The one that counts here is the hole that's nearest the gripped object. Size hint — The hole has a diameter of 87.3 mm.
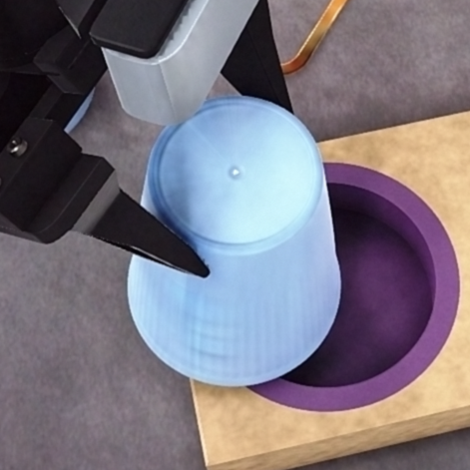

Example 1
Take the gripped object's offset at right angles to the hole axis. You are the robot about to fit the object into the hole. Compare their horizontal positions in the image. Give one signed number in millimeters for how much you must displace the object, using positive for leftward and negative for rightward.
-36.2 mm
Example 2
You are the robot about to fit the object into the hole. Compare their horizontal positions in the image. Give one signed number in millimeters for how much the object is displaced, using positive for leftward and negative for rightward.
+36.2 mm
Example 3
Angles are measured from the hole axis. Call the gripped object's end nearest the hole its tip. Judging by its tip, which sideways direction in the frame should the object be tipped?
Right
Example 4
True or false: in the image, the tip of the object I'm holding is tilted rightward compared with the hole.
False
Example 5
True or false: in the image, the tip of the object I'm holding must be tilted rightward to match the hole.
True
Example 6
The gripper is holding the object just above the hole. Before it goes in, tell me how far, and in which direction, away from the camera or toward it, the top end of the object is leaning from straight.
3 degrees, toward the camera
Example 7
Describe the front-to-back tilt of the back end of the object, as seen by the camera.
Leaning toward the camera
